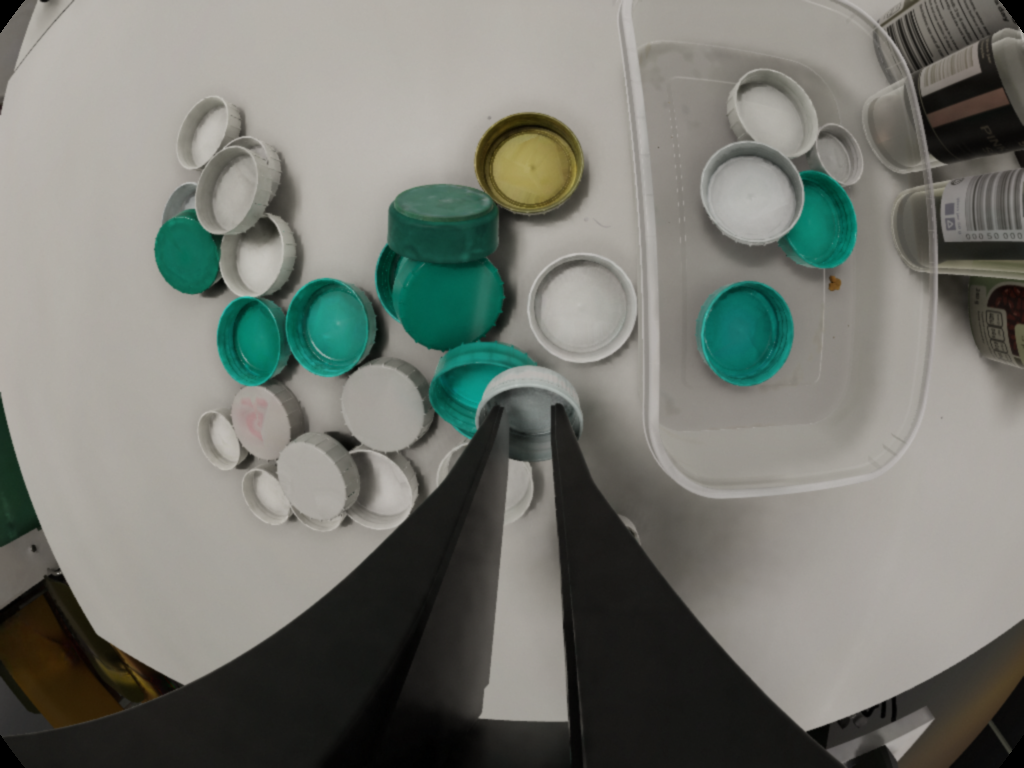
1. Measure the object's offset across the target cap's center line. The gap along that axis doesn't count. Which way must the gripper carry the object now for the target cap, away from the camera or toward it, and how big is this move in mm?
Away from the camera, 27 mm.
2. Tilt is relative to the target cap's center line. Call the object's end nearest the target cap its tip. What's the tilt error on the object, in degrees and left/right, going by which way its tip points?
2° right
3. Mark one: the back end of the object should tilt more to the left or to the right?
right
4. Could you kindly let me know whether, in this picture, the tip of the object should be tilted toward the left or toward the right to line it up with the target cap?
The tip should be tilted toward the left.
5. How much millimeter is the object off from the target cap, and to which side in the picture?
14 mm to the right
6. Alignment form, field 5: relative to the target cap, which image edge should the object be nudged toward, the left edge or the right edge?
Left edge
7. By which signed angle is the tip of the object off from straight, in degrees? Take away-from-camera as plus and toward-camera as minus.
+11°
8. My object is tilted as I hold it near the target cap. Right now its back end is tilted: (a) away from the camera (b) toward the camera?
b
